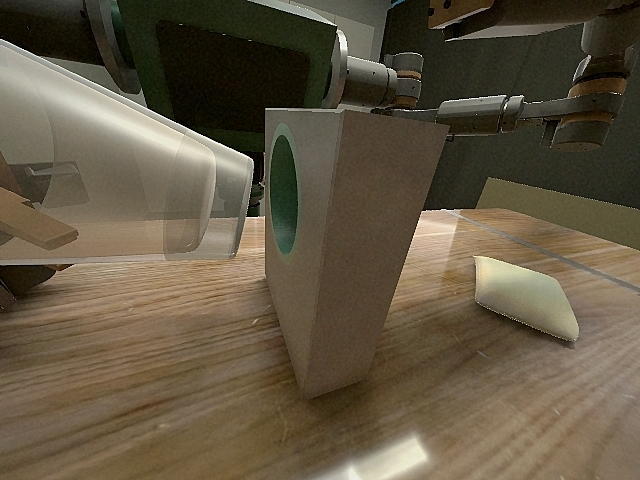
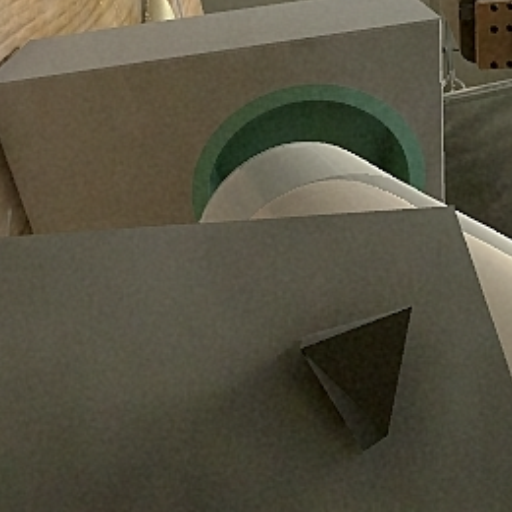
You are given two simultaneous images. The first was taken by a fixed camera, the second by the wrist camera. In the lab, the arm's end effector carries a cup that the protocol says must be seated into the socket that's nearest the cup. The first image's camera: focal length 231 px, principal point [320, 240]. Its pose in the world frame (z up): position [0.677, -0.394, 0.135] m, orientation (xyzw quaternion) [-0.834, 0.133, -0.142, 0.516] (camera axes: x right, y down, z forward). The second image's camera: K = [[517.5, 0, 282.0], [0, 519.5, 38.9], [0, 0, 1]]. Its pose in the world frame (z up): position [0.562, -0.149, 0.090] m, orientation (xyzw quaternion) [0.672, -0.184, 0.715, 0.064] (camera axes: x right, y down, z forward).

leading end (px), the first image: [243, 209]
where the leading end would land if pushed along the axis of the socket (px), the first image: [279, 209]
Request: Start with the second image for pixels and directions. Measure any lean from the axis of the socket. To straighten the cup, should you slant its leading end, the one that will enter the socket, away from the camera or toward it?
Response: toward
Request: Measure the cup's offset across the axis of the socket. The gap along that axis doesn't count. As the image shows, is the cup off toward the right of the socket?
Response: No
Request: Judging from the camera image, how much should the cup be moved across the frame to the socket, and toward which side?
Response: 8.0 mm toward the right
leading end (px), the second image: [292, 232]
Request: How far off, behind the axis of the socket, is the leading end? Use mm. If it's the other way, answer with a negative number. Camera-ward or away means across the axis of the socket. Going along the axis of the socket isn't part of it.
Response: -3.0
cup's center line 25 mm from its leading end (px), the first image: [196, 199]
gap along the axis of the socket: 21.5 mm
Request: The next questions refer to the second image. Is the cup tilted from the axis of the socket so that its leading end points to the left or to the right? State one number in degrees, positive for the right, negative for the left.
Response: -13
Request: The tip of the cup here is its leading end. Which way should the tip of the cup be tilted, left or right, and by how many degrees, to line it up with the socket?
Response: Right, 13 degrees
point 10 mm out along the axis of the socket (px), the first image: [263, 197]
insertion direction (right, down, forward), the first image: [0.92, -0.08, 0.37]
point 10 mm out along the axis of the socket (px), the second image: [314, 210]
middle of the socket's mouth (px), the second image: [310, 191]
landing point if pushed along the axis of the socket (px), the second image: [286, 188]
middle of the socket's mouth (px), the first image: [280, 197]
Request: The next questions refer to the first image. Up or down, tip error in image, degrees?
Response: Down 14°
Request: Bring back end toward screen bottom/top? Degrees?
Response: Toward screen bottom, 14°
